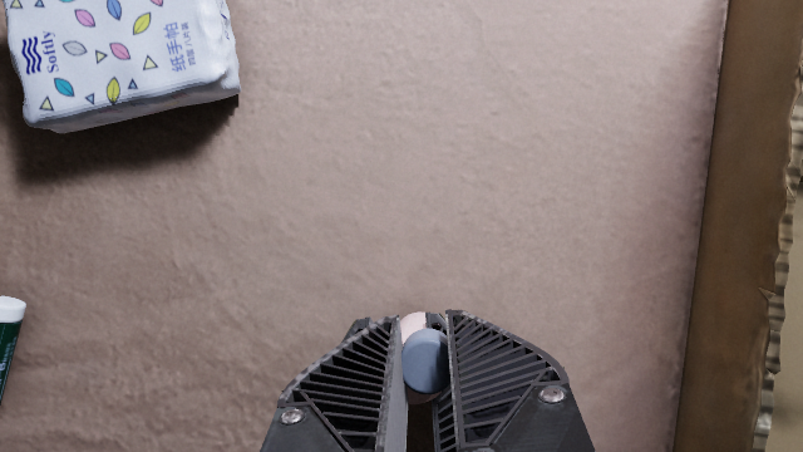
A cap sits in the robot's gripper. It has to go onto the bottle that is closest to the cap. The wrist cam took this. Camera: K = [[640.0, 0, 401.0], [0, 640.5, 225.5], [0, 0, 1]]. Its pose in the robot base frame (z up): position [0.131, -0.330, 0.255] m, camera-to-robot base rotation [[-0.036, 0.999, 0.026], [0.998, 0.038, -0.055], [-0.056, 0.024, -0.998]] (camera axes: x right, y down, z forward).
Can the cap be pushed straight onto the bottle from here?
Not yet. Move the cap 0.40 cm to the left and 0.91 cm toward the bottom of the picture. Then guide it straight on.
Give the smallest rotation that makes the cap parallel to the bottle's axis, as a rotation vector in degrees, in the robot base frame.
[-1, 0, 0]
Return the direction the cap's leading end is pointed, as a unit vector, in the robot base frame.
[0.00, 0.01, -1.00]
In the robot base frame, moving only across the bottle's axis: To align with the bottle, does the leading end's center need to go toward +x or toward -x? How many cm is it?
+x, 0.92 cm
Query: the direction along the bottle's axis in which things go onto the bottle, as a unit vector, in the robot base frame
[0.00, 0.00, -1.00]
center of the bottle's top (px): (414, 384)
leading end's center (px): (428, 354)
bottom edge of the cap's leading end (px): (428, 380)
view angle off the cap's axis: 13 degrees
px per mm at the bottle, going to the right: 3.5
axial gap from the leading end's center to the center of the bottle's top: 0.10 cm
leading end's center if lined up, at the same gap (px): (414, 385)
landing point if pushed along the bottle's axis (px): (428, 353)
